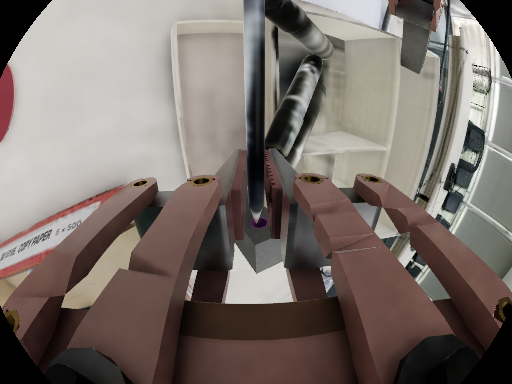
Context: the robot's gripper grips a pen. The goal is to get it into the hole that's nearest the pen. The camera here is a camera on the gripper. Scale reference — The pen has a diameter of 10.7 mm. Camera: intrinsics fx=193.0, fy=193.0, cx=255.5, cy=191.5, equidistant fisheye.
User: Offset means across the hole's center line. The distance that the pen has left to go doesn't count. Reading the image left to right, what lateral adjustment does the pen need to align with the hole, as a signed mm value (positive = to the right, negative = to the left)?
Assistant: +1.9 mm

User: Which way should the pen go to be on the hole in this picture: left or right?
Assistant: right

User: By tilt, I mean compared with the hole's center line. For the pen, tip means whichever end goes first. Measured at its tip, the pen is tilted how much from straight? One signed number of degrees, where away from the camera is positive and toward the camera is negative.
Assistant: +8.9°

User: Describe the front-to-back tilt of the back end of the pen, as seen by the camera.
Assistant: Leaning toward the camera

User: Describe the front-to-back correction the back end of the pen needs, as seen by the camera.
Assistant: Leaning away from the camera
